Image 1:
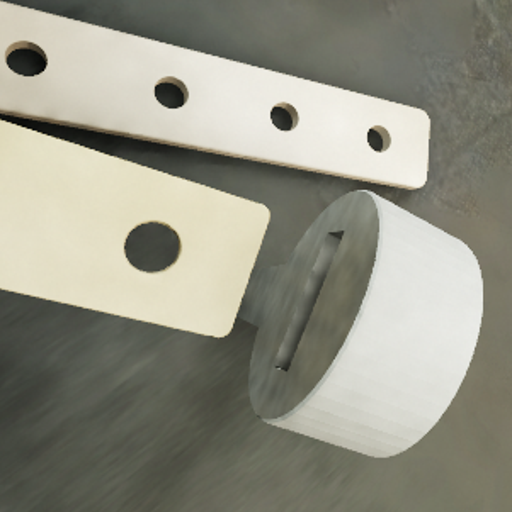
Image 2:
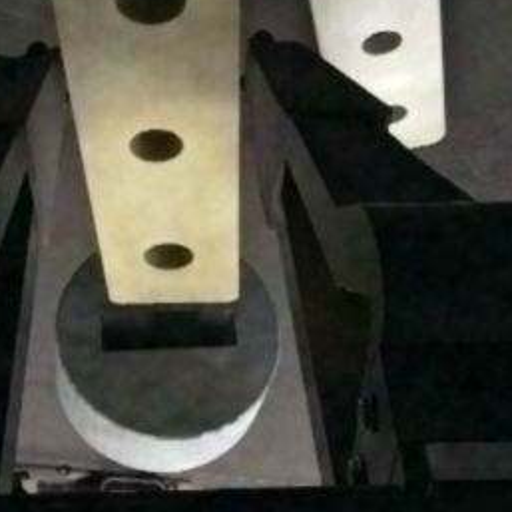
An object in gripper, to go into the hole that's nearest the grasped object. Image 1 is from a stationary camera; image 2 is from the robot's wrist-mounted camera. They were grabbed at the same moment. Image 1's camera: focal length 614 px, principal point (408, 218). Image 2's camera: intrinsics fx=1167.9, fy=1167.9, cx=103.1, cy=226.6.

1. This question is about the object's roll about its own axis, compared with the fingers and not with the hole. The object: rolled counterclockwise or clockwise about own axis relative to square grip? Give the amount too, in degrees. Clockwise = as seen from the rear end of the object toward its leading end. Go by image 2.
2° clockwise

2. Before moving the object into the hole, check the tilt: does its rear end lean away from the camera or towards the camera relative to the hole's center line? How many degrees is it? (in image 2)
4° away

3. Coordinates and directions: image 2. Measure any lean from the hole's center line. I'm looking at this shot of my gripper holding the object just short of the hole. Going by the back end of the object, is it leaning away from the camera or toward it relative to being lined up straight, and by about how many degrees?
Away from the camera, 4°

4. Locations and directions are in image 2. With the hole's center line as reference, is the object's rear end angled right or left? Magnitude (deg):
8° left

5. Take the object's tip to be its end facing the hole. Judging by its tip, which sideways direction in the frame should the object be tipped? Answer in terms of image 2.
Left

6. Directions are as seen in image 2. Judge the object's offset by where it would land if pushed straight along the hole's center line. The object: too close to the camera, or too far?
Too far

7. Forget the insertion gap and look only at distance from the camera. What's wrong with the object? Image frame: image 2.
Too far from the camera.

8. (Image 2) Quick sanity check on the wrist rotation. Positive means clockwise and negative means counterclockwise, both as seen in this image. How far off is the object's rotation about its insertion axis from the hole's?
4°

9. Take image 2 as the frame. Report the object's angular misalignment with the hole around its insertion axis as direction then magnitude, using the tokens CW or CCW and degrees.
CW 4
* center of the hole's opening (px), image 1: (308, 297)
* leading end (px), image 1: (250, 271)
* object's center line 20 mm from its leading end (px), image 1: (148, 243)
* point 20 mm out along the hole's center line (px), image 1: (218, 258)
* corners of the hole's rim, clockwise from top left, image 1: (327, 232), (344, 230), (287, 371), (272, 365)
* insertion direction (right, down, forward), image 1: [0.79, 0.43, 0.43]
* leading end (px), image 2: (174, 290)
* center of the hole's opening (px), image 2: (168, 329)
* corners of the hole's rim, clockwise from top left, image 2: (100, 313), (233, 308), (237, 345), (102, 351)
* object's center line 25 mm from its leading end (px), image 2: (169, 227)
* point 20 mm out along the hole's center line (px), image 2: (177, 292)
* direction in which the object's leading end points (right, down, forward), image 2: [0.09, 0.55, 0.83]
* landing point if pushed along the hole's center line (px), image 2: (169, 313)
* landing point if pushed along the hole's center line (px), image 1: (303, 294)

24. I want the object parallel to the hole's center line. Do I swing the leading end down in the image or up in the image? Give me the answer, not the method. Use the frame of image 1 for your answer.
down
